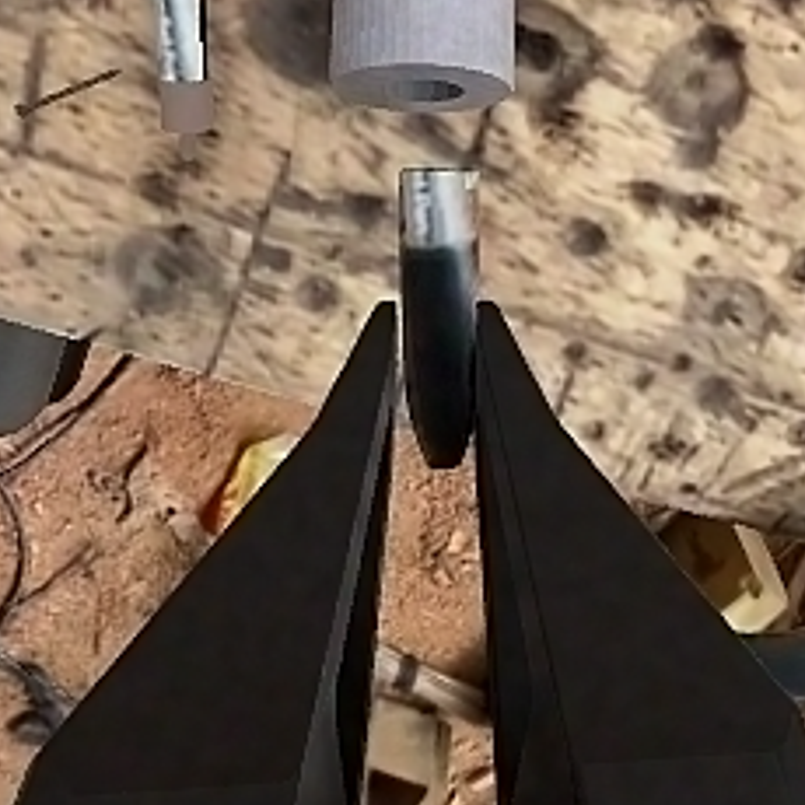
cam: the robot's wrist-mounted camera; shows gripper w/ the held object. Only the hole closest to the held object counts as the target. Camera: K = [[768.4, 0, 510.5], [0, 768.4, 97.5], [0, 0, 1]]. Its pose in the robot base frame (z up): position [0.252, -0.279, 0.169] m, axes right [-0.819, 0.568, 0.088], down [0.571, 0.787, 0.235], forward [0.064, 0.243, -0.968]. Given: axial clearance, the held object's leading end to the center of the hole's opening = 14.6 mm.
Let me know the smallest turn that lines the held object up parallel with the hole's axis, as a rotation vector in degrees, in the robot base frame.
[9, -7, -1]
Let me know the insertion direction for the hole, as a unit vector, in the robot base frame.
[-0.53, -0.70, -0.48]
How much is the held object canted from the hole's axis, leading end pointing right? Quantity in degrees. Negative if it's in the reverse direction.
-1
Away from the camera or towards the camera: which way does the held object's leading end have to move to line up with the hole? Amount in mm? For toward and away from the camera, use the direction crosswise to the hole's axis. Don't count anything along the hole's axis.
Unclear from this view: somewhere between 0.0 mm and 10.0 mm away. A closer look or another angle would help.
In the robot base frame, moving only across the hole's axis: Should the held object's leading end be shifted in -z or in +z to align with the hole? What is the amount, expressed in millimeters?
Unclear from this view: somewhere between 13.0 mm -z and 1.0 mm -z. I'd look again from closer, or from another side.
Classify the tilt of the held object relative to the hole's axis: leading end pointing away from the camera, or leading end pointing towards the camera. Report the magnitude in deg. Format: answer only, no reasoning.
12° towards
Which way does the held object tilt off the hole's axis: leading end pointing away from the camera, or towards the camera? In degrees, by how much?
12° towards
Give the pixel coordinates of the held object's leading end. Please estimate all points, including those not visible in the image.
(440, 169)
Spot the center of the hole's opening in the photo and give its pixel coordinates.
(422, 91)
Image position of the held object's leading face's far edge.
(439, 168)
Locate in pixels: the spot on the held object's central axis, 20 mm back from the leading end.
(439, 288)
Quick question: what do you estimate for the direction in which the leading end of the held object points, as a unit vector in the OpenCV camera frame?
[0.00, -1.00, 0.07]
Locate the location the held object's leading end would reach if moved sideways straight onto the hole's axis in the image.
(420, 172)
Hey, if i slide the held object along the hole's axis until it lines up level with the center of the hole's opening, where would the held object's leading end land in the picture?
(441, 86)
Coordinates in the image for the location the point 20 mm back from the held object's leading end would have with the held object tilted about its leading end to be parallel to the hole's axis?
(437, 290)
